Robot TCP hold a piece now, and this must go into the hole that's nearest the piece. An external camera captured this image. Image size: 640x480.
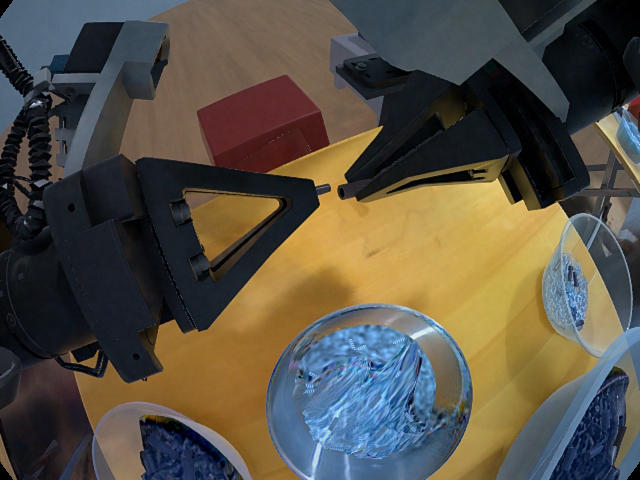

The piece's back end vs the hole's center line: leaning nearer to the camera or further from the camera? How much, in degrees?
Unclear from this view: somewhere between 5° nearer and 24° further. I'd look again from closer, or from another side.
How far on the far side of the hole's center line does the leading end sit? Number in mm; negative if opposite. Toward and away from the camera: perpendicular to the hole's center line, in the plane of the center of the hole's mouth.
0.0
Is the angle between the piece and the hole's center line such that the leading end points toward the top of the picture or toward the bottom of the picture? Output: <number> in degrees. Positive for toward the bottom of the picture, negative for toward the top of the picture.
-3
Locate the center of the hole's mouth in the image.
x=341, y=192
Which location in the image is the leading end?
x=329, y=187
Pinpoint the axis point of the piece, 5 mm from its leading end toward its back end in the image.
x=320, y=189
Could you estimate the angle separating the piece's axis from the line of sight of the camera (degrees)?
64°
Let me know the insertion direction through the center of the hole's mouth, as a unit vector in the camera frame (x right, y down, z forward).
[0.89, -0.28, 0.36]
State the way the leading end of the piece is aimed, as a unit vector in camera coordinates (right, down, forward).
[0.88, -0.33, 0.35]
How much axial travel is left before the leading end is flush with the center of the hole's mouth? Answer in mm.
6.5 mm
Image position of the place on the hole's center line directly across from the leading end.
x=330, y=195
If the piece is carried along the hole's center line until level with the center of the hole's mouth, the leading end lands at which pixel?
x=339, y=185
